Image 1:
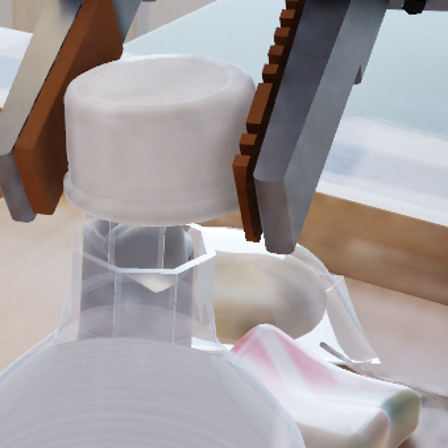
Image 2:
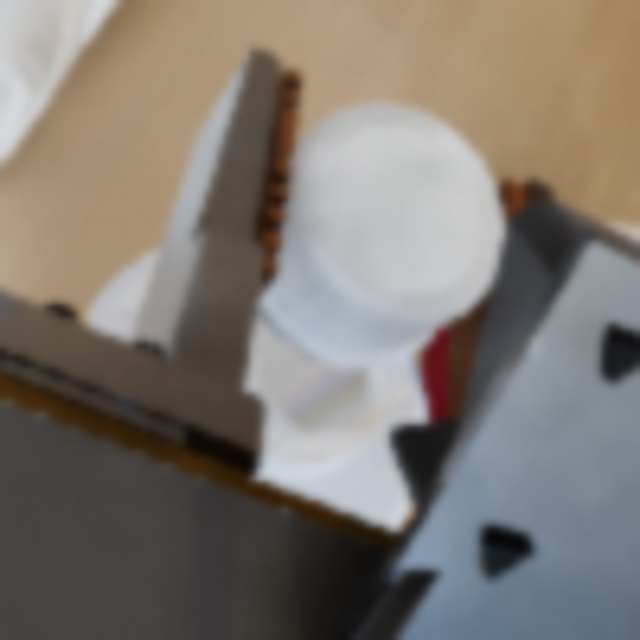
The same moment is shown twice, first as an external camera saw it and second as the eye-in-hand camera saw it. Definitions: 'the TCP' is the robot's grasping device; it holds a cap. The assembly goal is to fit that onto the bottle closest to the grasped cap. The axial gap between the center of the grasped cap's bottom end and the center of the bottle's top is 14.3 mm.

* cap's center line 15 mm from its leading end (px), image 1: (158, 92)
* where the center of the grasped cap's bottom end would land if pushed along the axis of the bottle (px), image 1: (159, 269)
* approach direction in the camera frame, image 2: [-0.31, 0.29, 0.91]
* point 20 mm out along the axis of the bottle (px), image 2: (382, 318)
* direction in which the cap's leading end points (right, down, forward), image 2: [-0.41, 0.29, 0.86]

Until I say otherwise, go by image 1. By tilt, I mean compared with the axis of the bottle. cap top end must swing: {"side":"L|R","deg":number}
{"side":"R","deg":6.0}

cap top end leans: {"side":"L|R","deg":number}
{"side":"L","deg":6.0}
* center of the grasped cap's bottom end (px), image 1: (164, 185)
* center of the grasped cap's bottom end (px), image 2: (342, 253)
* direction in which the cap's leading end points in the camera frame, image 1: [0.12, 0.93, 0.36]
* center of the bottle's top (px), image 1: (142, 240)
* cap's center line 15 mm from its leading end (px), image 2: (398, 213)

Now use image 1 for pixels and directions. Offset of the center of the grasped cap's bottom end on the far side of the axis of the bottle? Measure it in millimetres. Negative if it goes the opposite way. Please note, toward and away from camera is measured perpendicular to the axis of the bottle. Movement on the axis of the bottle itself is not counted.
-10

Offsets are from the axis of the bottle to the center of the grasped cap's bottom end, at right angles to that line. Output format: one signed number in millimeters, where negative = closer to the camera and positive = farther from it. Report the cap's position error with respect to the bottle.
-10
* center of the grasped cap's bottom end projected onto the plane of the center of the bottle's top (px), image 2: (306, 286)
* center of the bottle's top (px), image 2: (328, 358)

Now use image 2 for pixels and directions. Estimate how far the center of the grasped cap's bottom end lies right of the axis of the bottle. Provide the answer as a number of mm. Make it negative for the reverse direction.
-3

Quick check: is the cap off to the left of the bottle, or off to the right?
It's off to the left.
